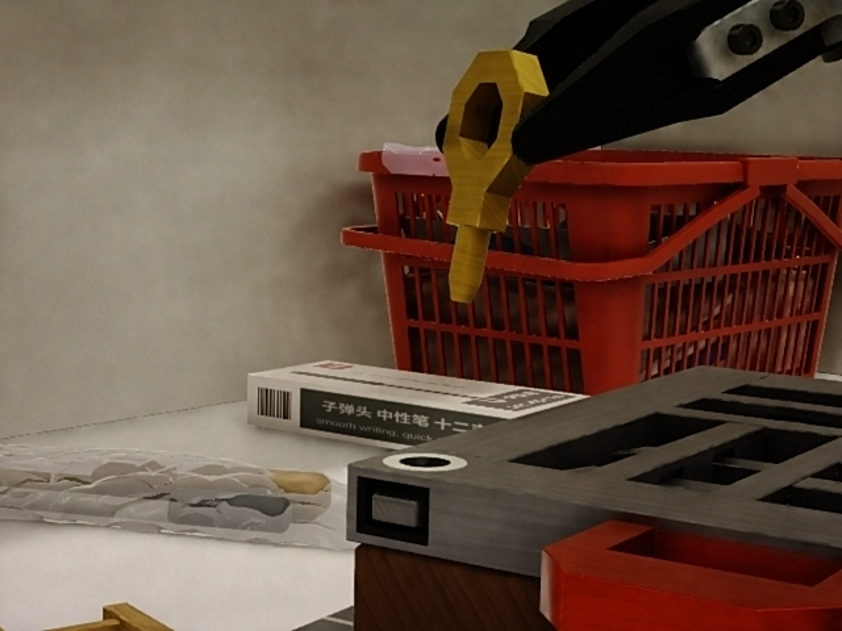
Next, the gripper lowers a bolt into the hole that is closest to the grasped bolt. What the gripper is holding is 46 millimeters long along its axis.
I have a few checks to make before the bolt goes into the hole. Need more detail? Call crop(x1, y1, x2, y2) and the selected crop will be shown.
crop(180, 120, 690, 630)
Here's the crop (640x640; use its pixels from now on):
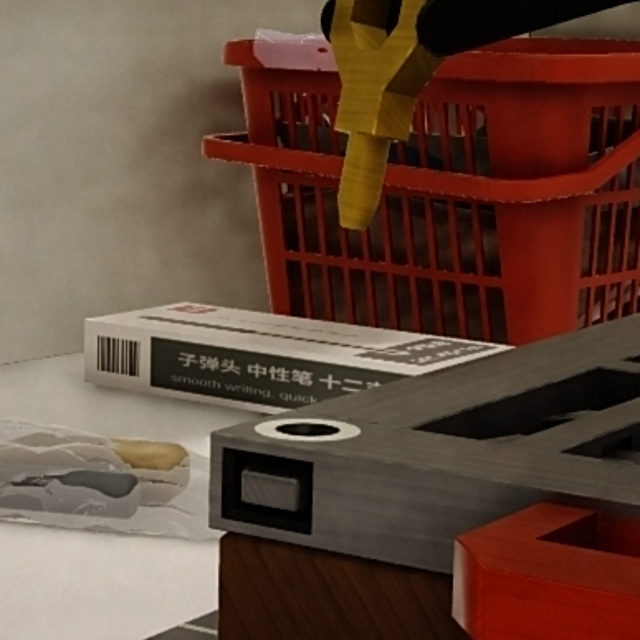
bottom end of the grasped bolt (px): [352, 228]
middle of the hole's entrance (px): [307, 429]
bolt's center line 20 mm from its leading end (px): [378, 92]
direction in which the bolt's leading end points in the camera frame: [-0.19, 0.98, 0.04]
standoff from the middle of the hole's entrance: 28 mm
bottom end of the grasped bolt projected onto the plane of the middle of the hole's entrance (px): [347, 419]
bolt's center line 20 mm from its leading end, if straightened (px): [356, 89]
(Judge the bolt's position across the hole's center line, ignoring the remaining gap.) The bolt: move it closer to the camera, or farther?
Closer
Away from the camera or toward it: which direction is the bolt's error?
Away from the camera.
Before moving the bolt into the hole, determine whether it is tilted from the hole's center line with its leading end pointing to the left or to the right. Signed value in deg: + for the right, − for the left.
-9
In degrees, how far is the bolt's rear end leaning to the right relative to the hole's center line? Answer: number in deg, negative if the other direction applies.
9
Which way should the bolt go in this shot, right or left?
It should go left.
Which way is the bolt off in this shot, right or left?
It's off to the right.
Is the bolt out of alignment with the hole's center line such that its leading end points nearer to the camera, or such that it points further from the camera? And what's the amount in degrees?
5° nearer
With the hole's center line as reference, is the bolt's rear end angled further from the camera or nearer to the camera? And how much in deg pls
5° further
